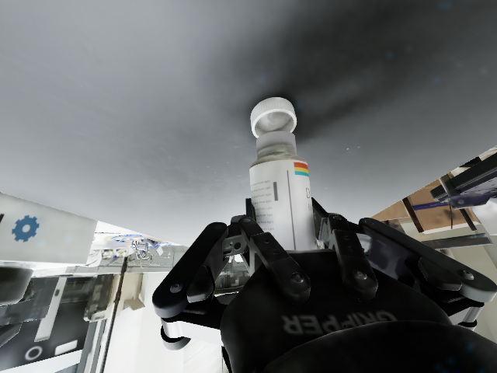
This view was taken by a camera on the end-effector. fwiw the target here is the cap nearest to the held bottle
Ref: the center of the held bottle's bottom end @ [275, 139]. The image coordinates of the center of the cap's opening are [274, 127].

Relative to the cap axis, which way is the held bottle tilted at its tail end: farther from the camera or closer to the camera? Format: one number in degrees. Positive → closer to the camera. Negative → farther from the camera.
-15
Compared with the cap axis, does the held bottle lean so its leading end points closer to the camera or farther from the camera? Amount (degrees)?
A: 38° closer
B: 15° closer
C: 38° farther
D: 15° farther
B
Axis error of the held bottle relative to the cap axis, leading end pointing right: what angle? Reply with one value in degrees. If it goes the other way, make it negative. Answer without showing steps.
5
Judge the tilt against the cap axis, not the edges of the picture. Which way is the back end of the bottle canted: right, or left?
It's canted left.
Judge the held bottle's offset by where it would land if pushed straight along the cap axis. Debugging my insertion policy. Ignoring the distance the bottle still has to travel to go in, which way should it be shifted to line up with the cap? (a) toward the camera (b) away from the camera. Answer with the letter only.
a
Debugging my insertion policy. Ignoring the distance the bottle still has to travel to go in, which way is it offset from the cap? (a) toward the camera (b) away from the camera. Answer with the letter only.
b
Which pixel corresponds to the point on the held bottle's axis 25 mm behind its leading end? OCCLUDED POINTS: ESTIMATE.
[277, 166]
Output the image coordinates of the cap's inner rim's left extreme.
[254, 131]
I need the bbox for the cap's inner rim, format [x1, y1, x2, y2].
[254, 111, 294, 140]
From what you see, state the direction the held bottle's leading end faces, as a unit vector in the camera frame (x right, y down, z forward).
[-0.06, -0.98, 0.16]
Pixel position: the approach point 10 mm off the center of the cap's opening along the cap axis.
[275, 135]
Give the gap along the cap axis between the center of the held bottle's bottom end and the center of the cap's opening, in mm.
7.6
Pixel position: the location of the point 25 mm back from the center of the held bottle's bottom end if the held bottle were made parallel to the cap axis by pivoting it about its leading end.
[279, 163]
